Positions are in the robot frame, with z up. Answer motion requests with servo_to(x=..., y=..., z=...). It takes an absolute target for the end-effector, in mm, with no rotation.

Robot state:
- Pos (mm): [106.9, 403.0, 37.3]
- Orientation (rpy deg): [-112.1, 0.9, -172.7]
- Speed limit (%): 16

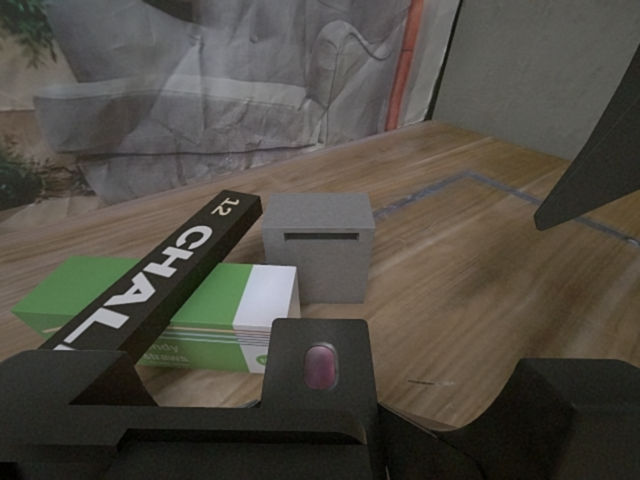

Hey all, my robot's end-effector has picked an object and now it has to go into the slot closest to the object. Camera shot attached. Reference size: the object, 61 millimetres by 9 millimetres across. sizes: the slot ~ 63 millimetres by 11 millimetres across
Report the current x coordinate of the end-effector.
106.9 mm
